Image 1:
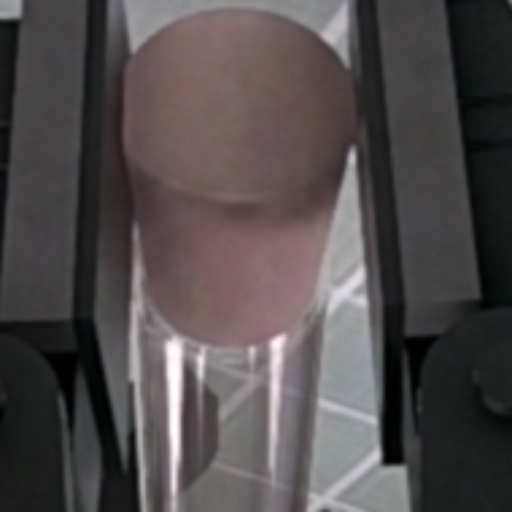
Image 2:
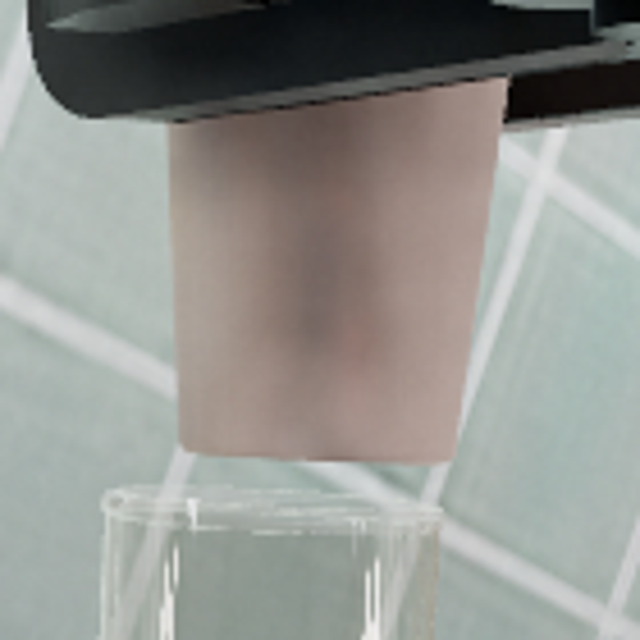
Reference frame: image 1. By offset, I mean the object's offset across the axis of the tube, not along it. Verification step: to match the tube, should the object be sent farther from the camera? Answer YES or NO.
YES
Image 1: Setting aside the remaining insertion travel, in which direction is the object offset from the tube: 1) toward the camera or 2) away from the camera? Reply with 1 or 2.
1
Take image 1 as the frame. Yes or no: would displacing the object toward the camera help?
No
